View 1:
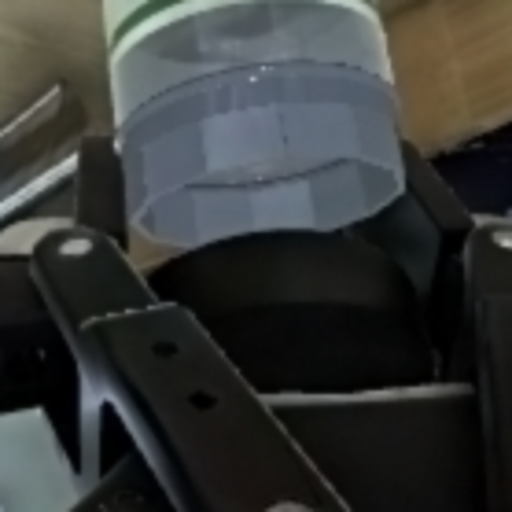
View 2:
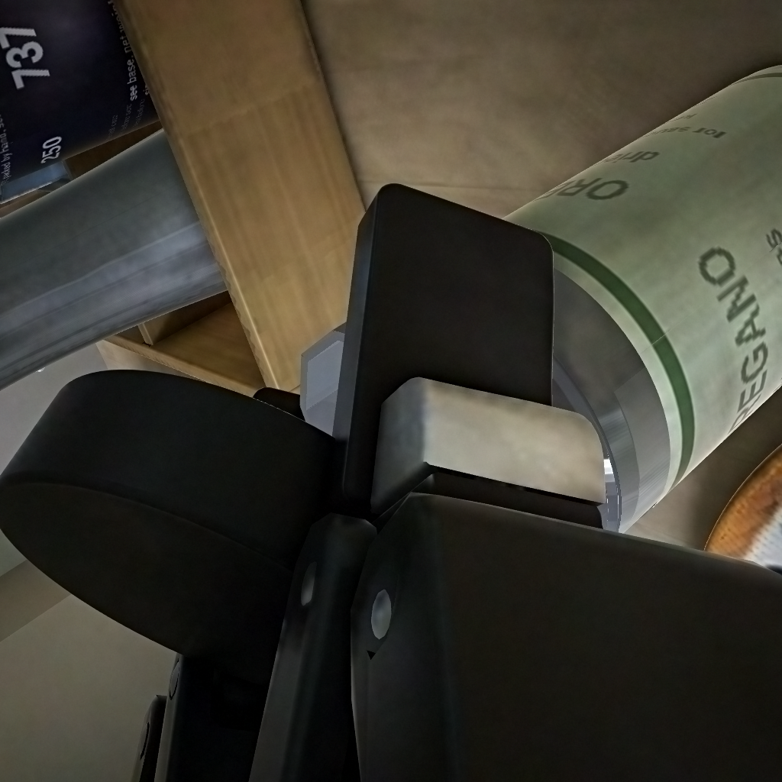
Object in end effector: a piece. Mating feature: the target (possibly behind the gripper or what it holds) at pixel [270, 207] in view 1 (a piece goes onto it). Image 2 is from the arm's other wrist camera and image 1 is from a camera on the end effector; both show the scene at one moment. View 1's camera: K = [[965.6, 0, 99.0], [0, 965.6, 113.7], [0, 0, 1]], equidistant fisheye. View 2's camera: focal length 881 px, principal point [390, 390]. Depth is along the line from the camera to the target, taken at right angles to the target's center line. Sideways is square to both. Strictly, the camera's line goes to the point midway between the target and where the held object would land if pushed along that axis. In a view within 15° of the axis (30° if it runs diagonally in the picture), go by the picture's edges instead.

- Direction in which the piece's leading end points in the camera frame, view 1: [-0.02, -0.62, 0.78]
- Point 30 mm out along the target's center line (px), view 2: [217, 627]

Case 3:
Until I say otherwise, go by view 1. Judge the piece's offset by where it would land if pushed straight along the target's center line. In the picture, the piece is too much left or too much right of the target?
Too much left

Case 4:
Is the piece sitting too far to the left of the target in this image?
Yes
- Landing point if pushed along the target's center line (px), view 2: [366, 422]
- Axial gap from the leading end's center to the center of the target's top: 18.9 mm
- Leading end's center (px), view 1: [266, 337]

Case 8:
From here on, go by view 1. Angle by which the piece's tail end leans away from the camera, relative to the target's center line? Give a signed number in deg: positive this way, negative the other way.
-28
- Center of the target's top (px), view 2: [406, 483]
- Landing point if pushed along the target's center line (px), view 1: [250, 226]

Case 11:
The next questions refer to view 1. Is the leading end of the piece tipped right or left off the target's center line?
Left

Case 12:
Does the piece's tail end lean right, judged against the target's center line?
Yes
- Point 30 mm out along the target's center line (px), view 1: [297, 396]

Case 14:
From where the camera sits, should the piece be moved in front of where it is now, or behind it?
in front
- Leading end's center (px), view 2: [249, 504]
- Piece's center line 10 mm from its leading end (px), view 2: [211, 578]
